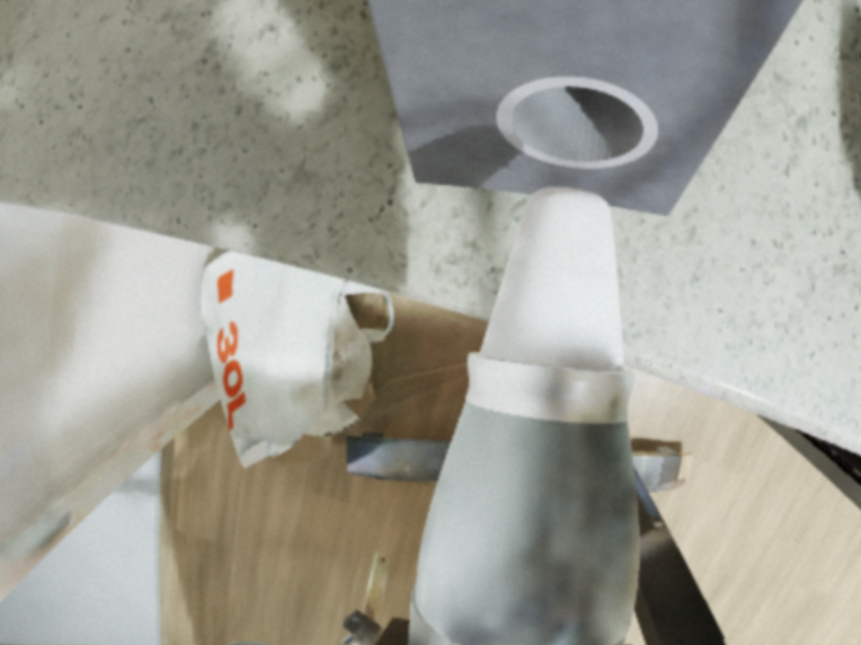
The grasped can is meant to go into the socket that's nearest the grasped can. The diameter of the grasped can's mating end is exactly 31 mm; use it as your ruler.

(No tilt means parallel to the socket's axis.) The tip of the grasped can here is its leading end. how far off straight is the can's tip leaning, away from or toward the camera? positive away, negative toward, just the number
-16°
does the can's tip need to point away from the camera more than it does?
yes
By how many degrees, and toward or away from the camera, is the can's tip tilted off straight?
16 degrees, toward the camera.
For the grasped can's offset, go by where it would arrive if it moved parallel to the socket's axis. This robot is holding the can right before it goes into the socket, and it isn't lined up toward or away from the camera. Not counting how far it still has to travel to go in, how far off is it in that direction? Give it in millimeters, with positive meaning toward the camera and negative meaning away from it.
+8.9 mm
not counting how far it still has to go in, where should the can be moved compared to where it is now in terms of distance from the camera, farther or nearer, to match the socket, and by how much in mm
farther, 8.9 mm
